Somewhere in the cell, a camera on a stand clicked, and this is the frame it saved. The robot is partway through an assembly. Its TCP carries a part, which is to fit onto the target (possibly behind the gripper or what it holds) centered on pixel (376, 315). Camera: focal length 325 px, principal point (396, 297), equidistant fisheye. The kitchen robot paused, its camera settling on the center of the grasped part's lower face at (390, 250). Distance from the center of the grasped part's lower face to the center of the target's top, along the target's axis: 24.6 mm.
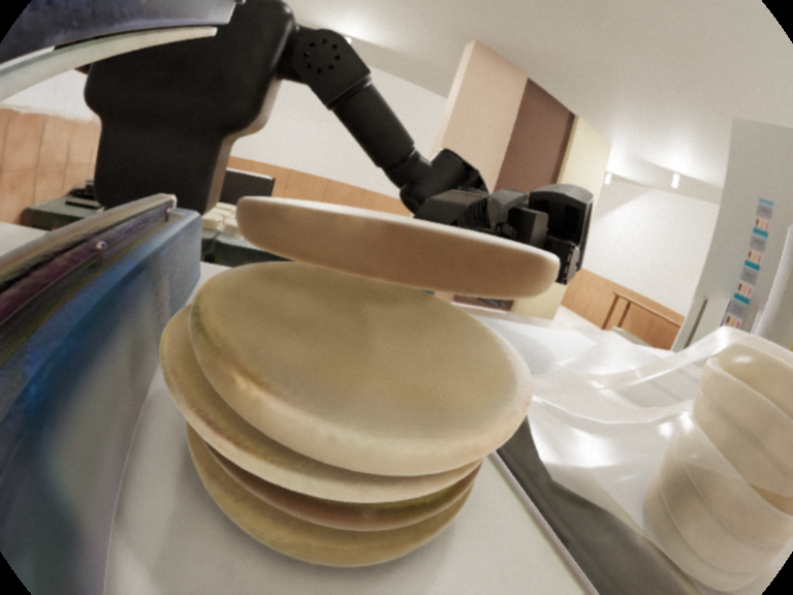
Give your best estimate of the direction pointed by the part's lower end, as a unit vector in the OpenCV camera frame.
[-0.18, 0.95, 0.26]

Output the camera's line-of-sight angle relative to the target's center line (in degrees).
70 deg

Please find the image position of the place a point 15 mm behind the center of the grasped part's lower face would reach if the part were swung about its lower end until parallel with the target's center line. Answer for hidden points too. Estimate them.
(399, 221)

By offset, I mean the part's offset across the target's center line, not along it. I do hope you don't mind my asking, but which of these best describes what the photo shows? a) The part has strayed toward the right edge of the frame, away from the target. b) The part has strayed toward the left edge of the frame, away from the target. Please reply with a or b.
b

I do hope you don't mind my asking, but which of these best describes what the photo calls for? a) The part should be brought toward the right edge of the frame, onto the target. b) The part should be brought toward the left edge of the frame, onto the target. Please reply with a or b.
a

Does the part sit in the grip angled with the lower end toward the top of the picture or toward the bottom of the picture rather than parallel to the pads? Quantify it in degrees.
down, 90 deg

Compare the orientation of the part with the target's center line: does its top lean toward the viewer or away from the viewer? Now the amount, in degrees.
away, 1 deg

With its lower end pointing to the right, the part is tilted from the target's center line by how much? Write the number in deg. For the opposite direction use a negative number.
7

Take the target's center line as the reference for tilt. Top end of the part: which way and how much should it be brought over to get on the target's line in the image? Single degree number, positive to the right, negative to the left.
7°

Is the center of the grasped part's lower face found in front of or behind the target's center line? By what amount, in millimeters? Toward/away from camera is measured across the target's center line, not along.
behind, 26 mm

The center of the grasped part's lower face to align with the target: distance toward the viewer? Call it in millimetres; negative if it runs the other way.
26
